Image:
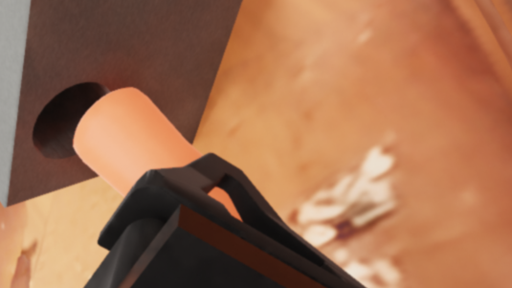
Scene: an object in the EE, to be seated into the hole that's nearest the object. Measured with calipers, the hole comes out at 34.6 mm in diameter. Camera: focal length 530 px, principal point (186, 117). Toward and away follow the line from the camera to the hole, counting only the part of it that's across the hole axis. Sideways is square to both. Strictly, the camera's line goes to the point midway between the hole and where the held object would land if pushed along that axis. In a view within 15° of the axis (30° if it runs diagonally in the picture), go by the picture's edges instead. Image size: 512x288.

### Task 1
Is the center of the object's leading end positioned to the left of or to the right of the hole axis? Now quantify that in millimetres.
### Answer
Right, 8.9 mm

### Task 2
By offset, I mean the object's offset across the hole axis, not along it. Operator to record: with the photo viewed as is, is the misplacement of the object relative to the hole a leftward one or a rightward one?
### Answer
Rightward

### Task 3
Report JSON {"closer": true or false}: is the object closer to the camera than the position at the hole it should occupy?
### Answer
{"closer": false}

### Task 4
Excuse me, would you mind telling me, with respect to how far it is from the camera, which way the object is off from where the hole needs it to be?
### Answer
Too far from the camera

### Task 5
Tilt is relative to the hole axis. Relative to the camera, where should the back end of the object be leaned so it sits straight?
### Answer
Toward the camera
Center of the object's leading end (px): (104, 117)
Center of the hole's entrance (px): (75, 121)
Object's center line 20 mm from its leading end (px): (139, 152)
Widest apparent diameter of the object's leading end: 83 px
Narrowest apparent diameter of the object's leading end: 37 px
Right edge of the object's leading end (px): (134, 89)
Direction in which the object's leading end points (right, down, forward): [-0.69, -0.63, 0.34]
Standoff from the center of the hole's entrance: 4.1 mm
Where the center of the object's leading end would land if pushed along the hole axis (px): (98, 111)
